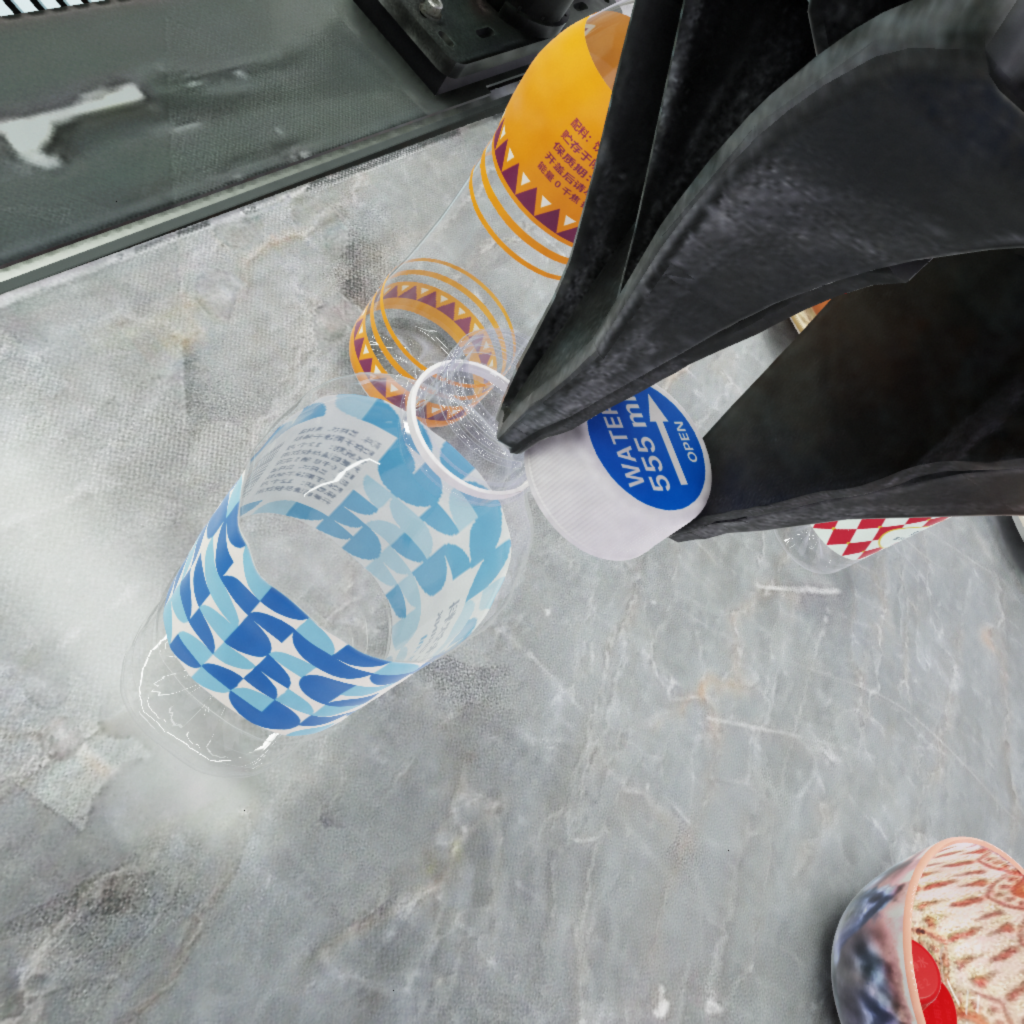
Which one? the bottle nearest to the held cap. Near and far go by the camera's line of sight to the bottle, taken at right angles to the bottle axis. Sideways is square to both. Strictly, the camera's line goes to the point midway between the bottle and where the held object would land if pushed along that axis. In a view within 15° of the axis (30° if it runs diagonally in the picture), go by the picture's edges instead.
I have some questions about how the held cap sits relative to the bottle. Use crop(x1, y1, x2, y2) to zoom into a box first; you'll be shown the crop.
crop(190, 180, 750, 740)
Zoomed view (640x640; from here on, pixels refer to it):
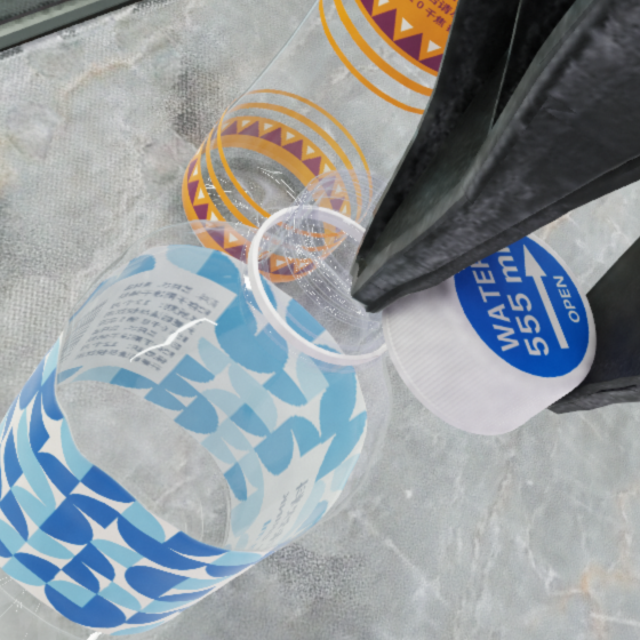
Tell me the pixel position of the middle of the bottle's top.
x=378, y=236
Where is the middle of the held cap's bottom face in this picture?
x=464, y=345
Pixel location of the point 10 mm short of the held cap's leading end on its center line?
x=503, y=315
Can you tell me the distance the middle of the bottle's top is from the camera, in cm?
16.3 cm
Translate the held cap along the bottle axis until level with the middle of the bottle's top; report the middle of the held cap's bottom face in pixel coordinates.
x=460, y=348
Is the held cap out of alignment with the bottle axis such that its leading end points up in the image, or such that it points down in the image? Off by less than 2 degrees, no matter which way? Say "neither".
neither
